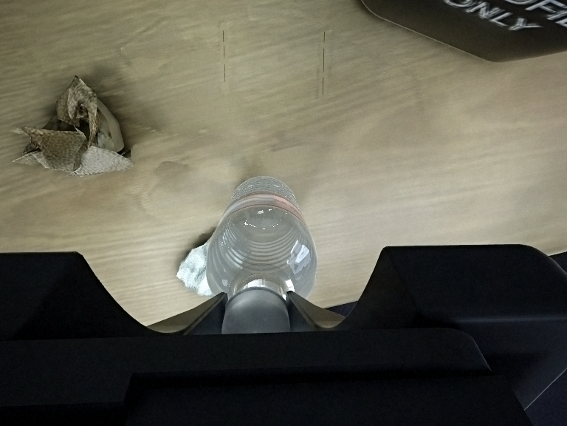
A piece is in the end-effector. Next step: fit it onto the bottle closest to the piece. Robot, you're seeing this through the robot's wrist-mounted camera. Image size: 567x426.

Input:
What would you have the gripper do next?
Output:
Swing the piece's tail end 5.0 deg farther from the camera, pivoting on its leading end. Shift the piece 2 mm closer to the camera. Then slide it straight on.
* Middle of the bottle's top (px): [261, 307]
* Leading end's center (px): [256, 319]
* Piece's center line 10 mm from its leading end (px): [256, 331]
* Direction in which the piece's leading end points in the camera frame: [-0.06, -0.16, 0.99]
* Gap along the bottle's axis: 5 mm
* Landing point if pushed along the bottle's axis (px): [257, 313]
